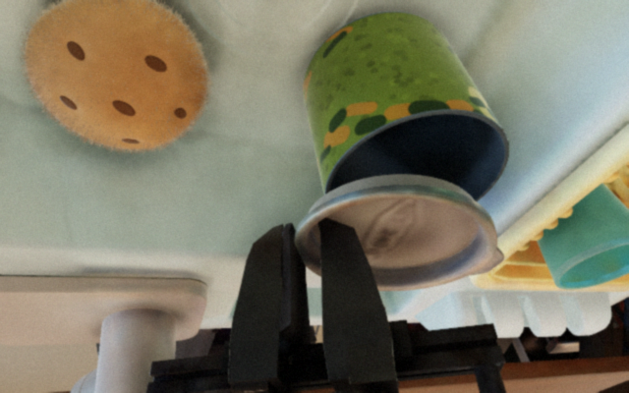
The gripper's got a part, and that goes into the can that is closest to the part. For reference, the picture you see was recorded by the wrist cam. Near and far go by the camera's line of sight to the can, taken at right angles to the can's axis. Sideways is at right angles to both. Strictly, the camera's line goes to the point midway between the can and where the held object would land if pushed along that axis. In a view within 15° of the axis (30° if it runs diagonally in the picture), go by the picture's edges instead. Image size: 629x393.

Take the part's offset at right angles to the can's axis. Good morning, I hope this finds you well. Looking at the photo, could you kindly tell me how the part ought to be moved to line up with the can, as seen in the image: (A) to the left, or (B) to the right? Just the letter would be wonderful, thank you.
B

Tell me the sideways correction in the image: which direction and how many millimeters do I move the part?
Right, 12.6 mm

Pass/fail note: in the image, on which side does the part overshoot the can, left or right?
Left

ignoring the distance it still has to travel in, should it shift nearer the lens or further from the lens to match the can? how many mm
nearer the lens, 5.6 mm

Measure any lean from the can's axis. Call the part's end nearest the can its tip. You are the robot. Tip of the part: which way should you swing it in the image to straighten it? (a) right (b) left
b

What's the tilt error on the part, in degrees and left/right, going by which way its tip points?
11° right

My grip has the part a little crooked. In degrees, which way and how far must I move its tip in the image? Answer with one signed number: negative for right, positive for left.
11°
